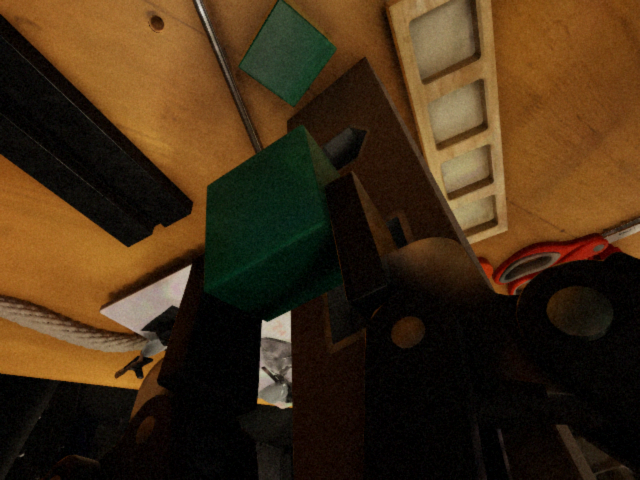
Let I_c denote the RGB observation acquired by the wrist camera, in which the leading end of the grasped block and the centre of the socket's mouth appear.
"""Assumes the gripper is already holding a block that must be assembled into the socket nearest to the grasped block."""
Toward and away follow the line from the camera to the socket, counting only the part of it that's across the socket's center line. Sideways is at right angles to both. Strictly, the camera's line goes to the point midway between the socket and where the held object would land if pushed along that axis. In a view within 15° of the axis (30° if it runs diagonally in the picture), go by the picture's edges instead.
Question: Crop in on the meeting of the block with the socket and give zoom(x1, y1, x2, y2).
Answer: zoom(170, 70, 510, 410)
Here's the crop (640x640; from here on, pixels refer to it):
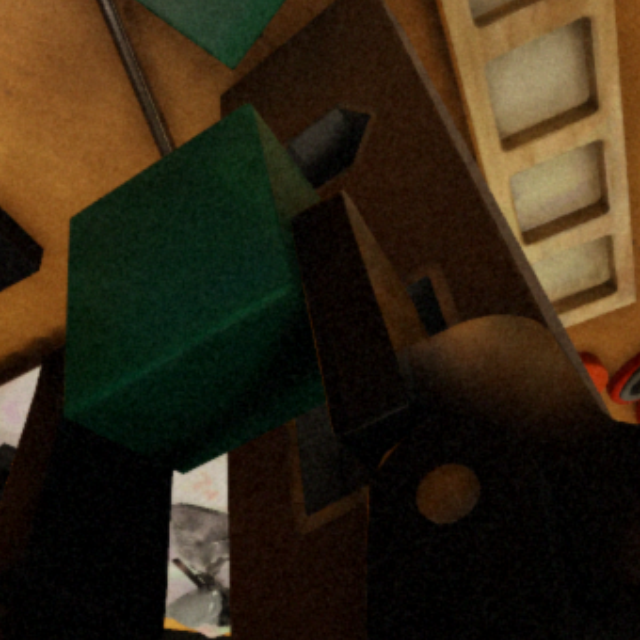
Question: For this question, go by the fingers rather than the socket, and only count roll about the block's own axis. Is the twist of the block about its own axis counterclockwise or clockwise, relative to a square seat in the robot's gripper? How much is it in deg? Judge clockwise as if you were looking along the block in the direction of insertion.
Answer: 1° clockwise
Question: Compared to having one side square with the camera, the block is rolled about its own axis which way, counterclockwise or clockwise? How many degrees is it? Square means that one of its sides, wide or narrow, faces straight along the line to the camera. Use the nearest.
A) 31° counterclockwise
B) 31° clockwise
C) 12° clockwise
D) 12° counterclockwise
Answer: B
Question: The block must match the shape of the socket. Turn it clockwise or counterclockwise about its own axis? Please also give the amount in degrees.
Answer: 0°
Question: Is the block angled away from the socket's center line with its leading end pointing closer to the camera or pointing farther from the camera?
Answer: Farther
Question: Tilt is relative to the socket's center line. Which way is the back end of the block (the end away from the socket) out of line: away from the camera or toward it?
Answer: Toward it
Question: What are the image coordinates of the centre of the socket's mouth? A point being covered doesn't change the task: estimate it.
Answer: (370, 389)
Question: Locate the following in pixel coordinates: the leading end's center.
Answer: (258, 334)
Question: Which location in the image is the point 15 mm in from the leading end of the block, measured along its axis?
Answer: (200, 284)
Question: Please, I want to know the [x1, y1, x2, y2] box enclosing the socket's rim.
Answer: [288, 274, 485, 516]
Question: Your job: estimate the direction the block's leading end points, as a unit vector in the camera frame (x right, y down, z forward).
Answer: [0.49, 0.45, 0.75]
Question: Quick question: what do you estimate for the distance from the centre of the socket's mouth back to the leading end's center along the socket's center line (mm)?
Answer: 25.7
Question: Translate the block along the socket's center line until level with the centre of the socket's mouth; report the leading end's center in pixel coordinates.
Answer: (354, 410)
